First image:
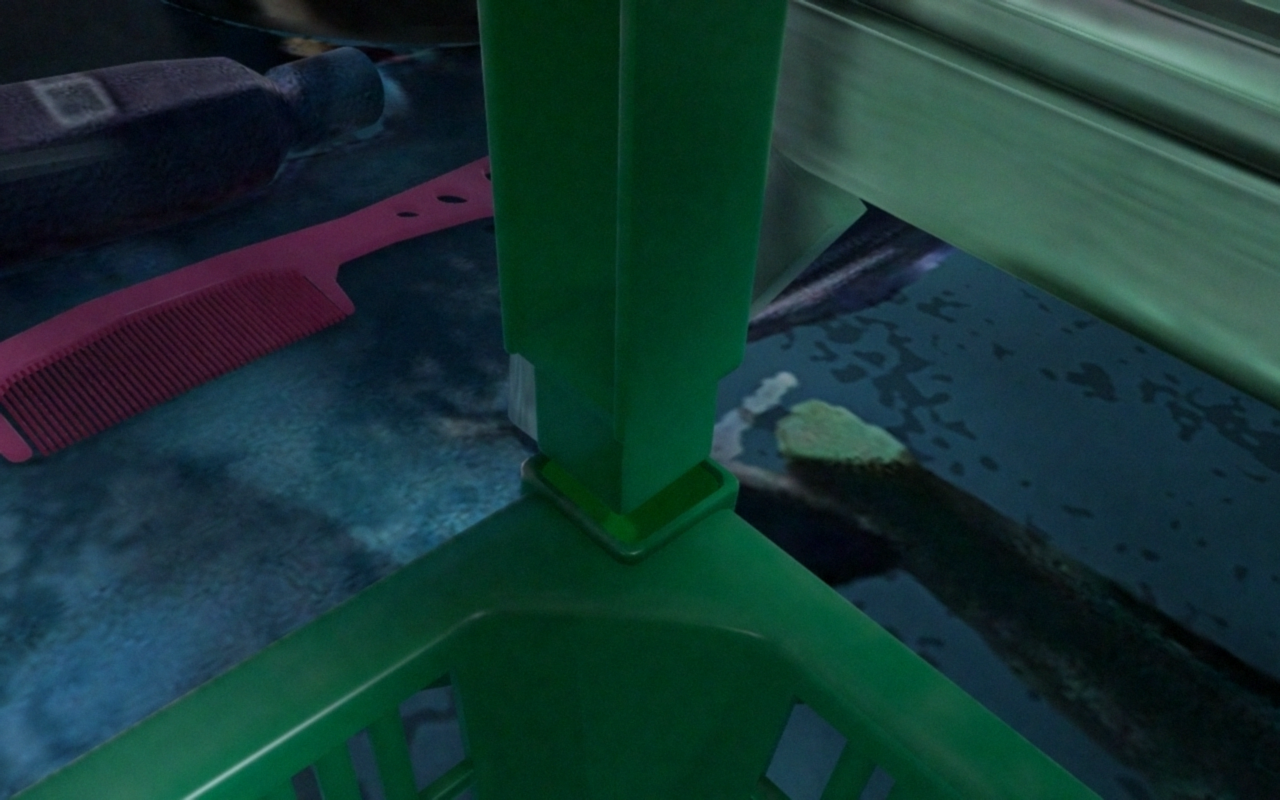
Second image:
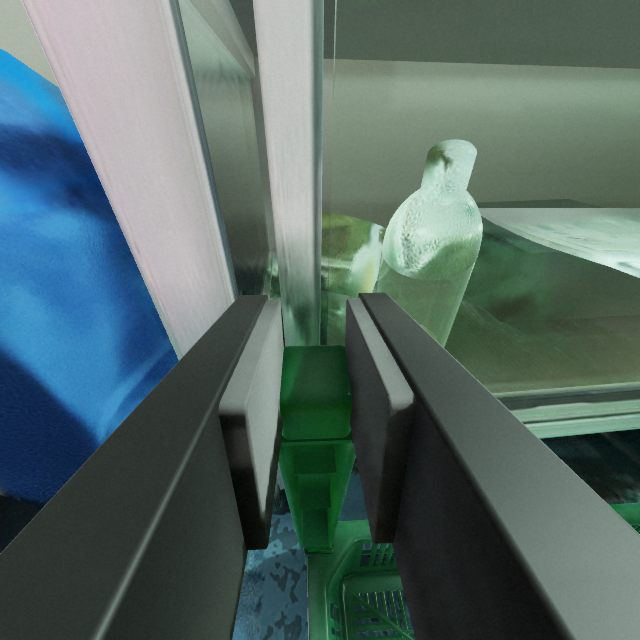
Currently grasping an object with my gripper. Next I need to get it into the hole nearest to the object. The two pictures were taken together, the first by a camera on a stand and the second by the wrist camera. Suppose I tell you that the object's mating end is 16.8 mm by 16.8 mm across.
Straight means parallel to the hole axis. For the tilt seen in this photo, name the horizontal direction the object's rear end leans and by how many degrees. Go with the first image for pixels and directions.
Left, 4°
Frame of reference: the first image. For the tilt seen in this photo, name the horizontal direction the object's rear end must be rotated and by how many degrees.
Right, 4°
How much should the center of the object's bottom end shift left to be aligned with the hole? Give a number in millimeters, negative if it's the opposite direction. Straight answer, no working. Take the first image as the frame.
-1.3
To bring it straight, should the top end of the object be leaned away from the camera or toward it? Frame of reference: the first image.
Lean it 5 degrees away from the camera.
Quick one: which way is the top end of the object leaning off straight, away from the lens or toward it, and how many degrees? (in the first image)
Toward the lens, 5°
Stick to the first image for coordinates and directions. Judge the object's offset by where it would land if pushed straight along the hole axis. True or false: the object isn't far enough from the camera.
False
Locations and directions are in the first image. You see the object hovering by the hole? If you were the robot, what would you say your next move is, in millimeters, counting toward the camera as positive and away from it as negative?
+1.9 mm
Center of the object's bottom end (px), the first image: (624, 453)
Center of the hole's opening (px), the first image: (631, 472)
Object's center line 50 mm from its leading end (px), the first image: (633, 110)
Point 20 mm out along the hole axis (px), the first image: (648, 351)
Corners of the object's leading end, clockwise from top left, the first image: (533, 449), (627, 389), (715, 456), (620, 524)
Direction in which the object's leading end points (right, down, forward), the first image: [-0.03, 0.71, 0.70]
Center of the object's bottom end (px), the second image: (315, 533)
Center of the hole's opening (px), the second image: (318, 534)
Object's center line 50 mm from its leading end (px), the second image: (315, 517)
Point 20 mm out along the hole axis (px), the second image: (318, 525)
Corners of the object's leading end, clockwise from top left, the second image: (304, 520), (326, 518), (327, 547), (304, 549)
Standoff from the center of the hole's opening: 1.5 mm
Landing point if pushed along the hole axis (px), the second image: (315, 534)
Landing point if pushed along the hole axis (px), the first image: (623, 461)
